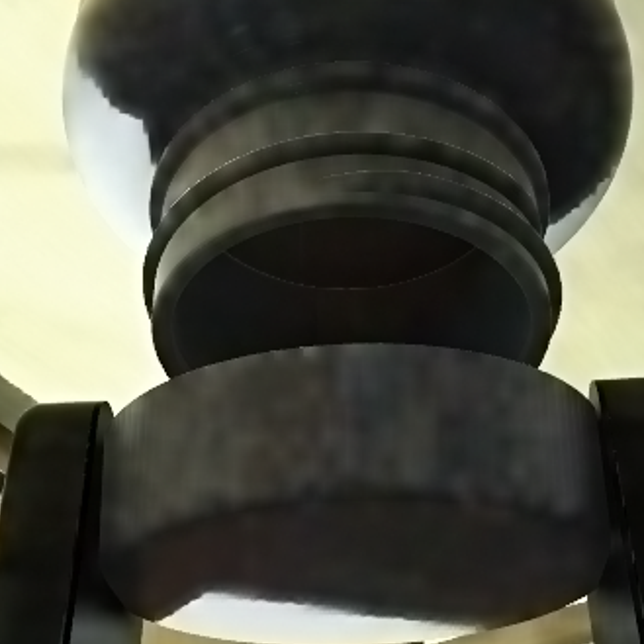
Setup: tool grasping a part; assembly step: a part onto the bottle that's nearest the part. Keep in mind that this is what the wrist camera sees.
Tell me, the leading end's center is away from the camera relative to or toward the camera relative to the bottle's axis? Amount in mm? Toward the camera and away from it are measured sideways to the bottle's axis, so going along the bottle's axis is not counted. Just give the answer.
0.3 mm toward
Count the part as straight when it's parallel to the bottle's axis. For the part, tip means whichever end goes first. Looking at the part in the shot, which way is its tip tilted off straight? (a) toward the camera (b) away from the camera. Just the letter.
a
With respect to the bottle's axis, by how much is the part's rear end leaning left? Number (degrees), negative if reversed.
-1
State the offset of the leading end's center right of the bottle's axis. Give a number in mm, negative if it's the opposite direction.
-0.1
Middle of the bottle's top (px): [351, 341]
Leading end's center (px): [352, 451]
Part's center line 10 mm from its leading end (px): [357, 570]
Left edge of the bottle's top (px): [150, 345]
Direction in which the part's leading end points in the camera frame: [-0.03, -0.88, 0.48]
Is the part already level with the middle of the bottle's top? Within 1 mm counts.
No
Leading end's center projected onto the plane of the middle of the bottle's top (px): [350, 339]
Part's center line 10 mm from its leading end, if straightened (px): [354, 560]
